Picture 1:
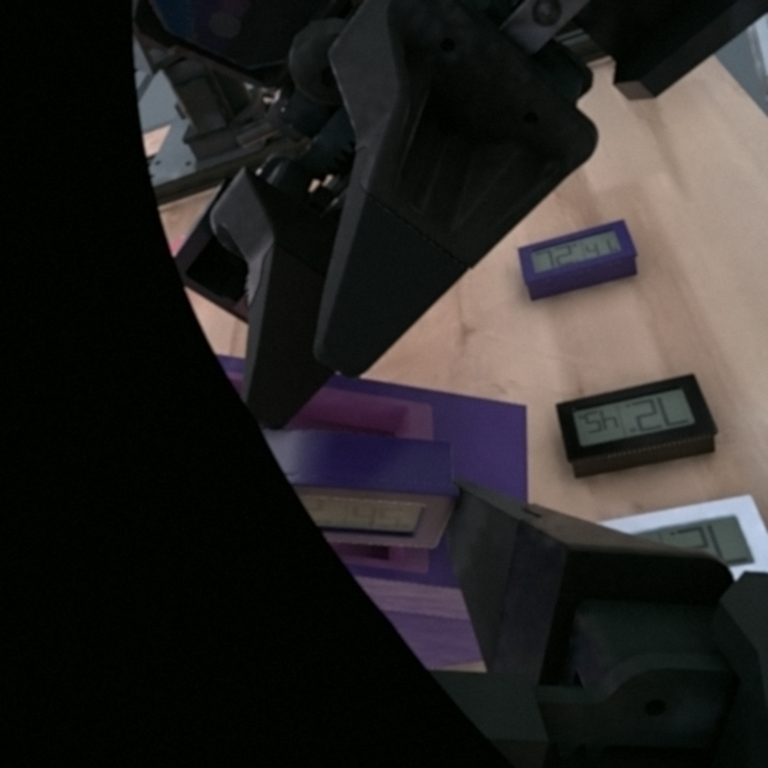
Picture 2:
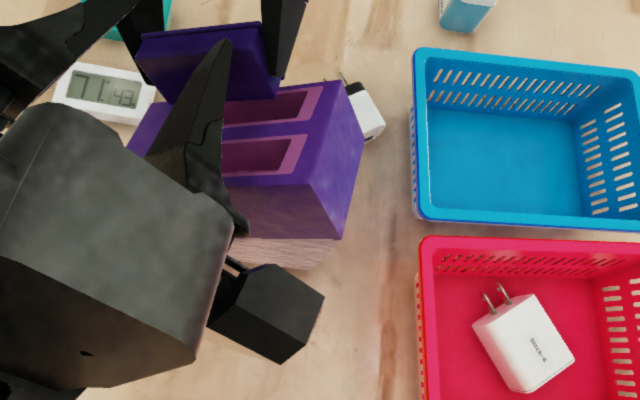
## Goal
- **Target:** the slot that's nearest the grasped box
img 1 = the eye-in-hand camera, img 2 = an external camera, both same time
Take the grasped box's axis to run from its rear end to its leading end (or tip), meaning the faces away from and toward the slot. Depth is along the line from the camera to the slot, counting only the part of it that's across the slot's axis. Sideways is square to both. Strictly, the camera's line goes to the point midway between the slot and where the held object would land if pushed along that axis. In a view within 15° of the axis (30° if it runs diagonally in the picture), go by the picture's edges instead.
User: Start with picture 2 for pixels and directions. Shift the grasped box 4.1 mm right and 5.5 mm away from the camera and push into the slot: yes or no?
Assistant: No. That move goes the wrong way. Swing the grasped box's rear end 8.8° away from the camera, pivoting on its leading end. Move the grasped box 4.1 mm right and 5.5 mm towards the camera. Then slide it straight in.
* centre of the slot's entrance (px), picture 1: (299, 517)
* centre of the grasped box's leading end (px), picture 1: (327, 514)
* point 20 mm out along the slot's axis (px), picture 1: (307, 494)
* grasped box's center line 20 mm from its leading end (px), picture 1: (331, 481)
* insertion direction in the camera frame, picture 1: [-0.20, 0.44, 0.87]
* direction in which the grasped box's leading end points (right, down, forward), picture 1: [-0.10, 0.55, 0.83]
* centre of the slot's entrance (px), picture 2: (247, 109)
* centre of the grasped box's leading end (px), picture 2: (226, 92)
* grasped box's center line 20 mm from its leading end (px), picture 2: (206, 61)
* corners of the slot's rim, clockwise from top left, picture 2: (202, 103), (308, 90), (299, 117), (189, 128)
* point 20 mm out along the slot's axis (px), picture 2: (227, 77)
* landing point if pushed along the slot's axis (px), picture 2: (236, 108)
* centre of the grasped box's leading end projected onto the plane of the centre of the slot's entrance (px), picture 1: (322, 526)
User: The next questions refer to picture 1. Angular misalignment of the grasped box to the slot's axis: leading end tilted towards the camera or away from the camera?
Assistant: towards
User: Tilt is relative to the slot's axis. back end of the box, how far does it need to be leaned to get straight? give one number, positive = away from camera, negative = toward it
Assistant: -4.5°
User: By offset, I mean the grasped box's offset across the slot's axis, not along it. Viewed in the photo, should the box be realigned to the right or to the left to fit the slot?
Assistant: Left
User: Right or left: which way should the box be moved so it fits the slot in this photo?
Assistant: left
